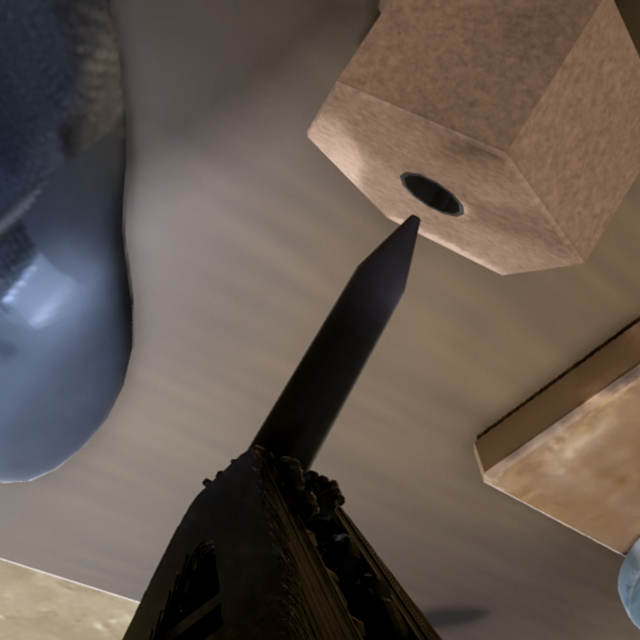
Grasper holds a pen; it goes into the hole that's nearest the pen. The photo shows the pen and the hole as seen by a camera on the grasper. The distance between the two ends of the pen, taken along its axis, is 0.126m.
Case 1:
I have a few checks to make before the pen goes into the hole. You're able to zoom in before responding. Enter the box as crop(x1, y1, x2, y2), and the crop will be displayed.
crop(170, 120, 490, 440)
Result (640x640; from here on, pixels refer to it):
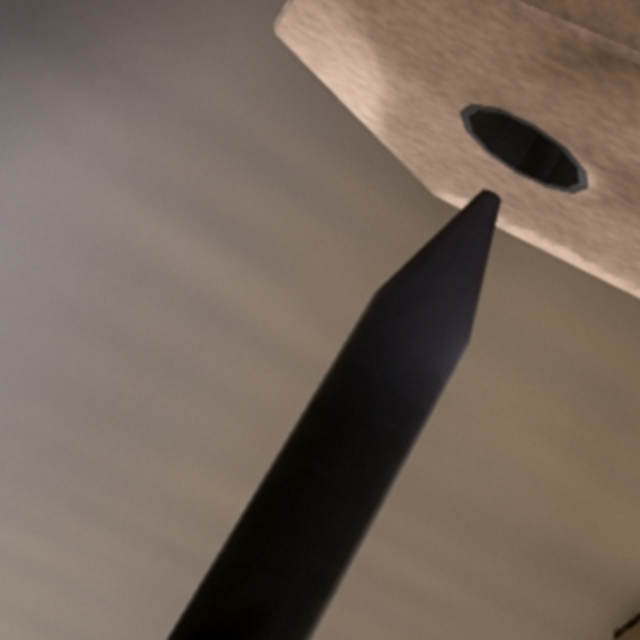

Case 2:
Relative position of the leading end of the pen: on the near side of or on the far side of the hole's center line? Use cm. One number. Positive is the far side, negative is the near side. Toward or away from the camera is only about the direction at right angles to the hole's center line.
-0.3

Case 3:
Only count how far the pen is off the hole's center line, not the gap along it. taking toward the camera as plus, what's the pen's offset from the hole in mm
+3 mm

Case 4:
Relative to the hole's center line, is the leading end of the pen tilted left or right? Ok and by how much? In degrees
3 degrees left

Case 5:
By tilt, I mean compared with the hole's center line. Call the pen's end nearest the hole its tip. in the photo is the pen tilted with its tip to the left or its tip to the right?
left

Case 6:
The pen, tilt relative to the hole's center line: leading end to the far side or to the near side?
far side

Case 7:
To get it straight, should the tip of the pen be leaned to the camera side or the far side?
Lean it 8° to the camera side.

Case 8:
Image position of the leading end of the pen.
(491, 195)

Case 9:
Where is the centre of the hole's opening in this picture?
(523, 149)

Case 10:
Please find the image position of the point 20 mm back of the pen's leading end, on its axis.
(379, 393)

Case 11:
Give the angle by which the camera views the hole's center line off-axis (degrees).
70

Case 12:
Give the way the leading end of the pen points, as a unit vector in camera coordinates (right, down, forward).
[0.49, -0.84, 0.23]

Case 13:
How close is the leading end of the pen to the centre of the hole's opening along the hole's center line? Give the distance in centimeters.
0.6 cm

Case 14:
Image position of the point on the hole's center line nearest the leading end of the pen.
(488, 204)

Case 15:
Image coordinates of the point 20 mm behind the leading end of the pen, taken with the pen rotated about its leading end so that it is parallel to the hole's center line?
(365, 392)

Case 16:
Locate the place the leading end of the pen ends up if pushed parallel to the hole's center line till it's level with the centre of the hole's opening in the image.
(526, 139)
